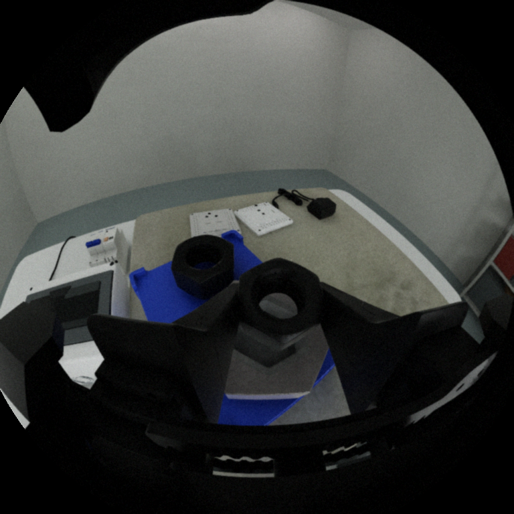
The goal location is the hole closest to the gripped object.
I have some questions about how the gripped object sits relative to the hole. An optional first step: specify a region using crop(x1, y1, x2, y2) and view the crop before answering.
crop(220, 250, 370, 400)
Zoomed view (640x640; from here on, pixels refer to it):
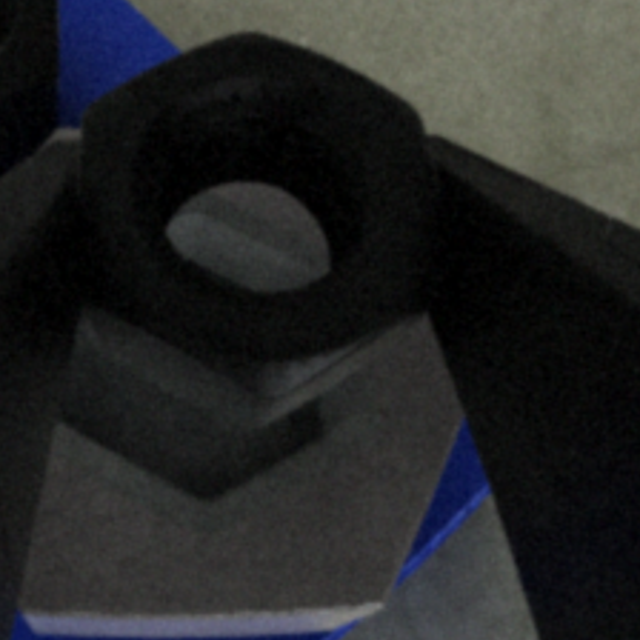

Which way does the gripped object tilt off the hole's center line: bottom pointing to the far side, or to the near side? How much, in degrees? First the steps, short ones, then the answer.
If it were straight, the gripped object would be seen about 31° from end-on
It's seen about 20° from end-on
Its tail end leans 31 - 20 = 11° to the near side, so its bottom points to the far side
Final answer: 11 degrees to the far side

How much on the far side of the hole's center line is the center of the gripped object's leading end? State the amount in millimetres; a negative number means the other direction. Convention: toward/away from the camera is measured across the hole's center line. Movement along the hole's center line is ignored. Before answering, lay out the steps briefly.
Bottom at (242, 268), hole at (200, 345)
Gap along the axis ≈ 18.9 mm
Pushed straight in, it lands at (223, 326)
Its miss has a component of 24.7 px to the far side
Scale that way ≈ 5.63 px/mm
Offset = 24.7 / 5.63 = 4.4 mm
Final answer: 4.4

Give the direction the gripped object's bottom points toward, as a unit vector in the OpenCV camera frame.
[0.00, 0.58, 0.81]

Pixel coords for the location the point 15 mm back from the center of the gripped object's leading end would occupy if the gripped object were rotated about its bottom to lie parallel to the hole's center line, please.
(260, 209)
